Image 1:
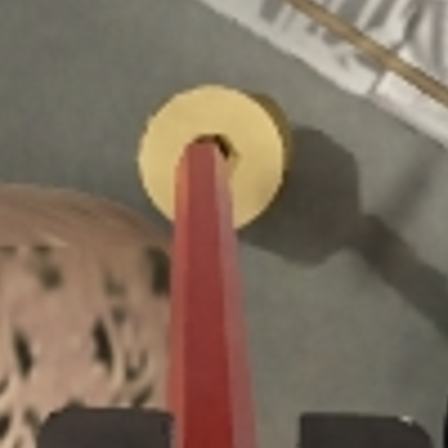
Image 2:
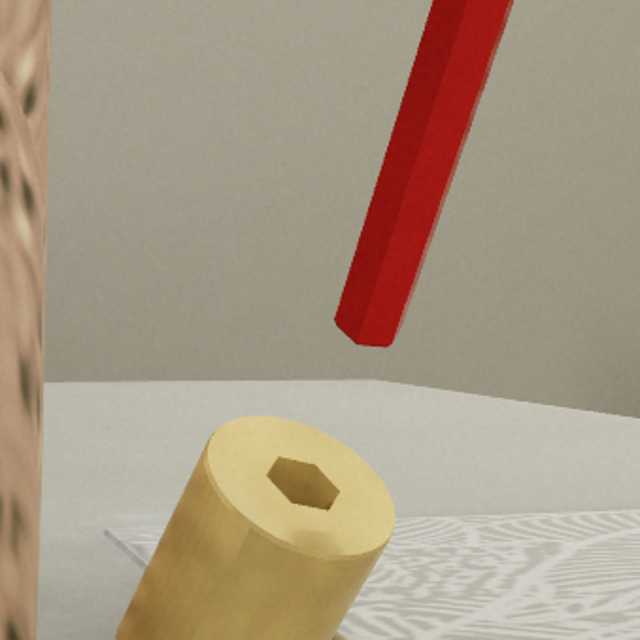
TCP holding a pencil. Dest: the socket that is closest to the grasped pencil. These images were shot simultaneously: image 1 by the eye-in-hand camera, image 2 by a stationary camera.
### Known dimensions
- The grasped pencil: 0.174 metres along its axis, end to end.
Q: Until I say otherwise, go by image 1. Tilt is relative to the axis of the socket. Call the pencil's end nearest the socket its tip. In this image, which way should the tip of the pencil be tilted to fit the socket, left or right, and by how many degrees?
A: Left, 2 degrees
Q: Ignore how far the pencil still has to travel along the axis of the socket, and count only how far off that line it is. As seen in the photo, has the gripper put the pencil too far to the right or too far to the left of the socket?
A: It has put it too far to the left.
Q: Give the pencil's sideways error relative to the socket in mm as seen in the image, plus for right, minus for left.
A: -2.4 mm
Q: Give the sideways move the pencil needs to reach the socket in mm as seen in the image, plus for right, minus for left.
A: +2.4 mm
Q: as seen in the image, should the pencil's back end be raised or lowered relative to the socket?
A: it should be raised.
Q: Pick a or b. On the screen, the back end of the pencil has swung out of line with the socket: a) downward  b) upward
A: a
